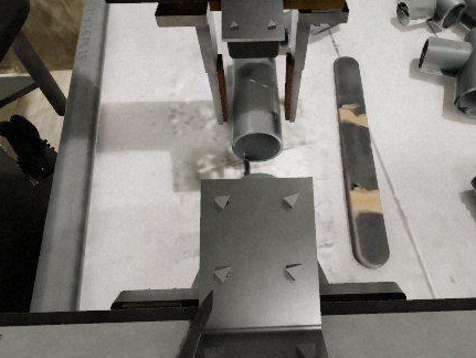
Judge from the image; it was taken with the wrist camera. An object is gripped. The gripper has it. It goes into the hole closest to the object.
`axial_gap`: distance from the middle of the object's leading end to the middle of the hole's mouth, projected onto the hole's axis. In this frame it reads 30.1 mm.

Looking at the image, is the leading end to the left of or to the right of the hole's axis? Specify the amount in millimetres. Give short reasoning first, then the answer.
Leading end at (259, 186), hole at (257, 147)
Gap along the axis ≈ 30.1 mm
Pushed straight in, it lands at (257, 145)
Its miss has a component of 0.3 px to the right
Scale that way ≈ 1.57 px/mm
Offset = 0.3 / 1.57 = 0.2 mm
So: 0.2 mm right

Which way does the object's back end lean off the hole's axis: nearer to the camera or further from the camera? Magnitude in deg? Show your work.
Leading end at (259, 186)
10 mm back along its center line: (259, 200)
If it were straight, that would be at (259, 201)
The difference has a component of 0.7 px nearer to the camera
At about 0.83 px/mm, that's 0.7 / 0.83 = 0.8 mm
Its back end leans asin(0.8 / 10) = 5° that way, so its leading end points further from the camera
So: 5° nearer

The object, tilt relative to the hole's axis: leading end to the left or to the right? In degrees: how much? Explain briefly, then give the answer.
Leading end at (259, 186)
10 mm back along its center line: (259, 200)
If it were straight, that would be at (259, 201)
The difference has a component of 0.3 px to the left
At about 1.76 px/mm, that's 0.3 / 1.76 = 0.2 mm
Its back end leans asin(0.2 / 10) = 1° that way, so its leading end points to the right
So: 1° right
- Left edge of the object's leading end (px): (236, 187)
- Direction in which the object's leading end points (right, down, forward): [-0.03, -0.78, 0.63]
